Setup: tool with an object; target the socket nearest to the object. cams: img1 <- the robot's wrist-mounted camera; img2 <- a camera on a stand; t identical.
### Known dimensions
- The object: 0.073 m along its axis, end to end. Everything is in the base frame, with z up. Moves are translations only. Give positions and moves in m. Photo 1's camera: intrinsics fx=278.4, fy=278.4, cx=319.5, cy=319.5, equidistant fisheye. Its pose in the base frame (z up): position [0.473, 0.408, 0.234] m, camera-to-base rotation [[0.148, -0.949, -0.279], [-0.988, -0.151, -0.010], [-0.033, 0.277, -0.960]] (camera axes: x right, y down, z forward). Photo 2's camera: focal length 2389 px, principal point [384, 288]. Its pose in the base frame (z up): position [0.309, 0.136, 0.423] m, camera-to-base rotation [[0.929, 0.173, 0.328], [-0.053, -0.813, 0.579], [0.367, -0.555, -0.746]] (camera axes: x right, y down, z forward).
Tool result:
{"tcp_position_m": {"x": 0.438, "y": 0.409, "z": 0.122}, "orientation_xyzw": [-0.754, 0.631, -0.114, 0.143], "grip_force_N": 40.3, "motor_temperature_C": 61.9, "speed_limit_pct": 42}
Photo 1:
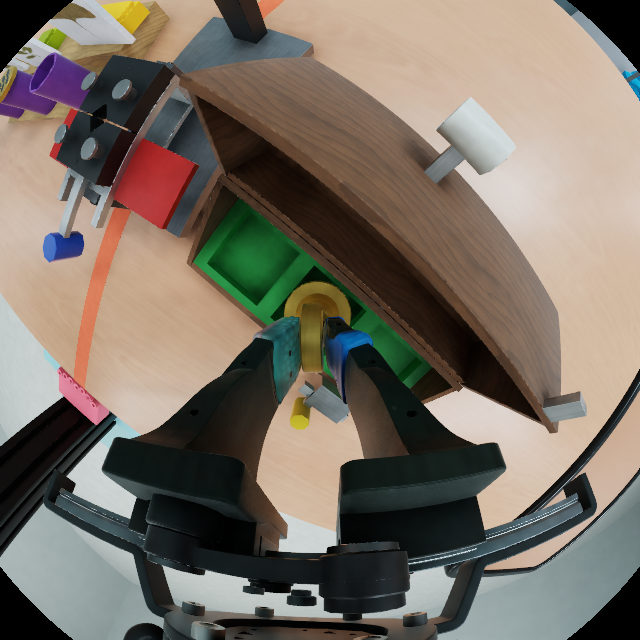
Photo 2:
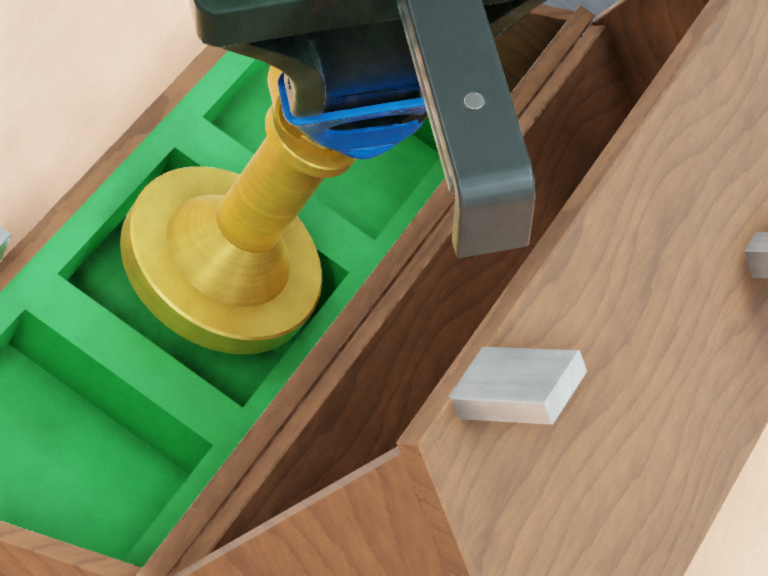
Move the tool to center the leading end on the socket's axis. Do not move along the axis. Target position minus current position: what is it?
{"x": -0.001, "y": 0.000, "z": 0.000}
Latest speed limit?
42%
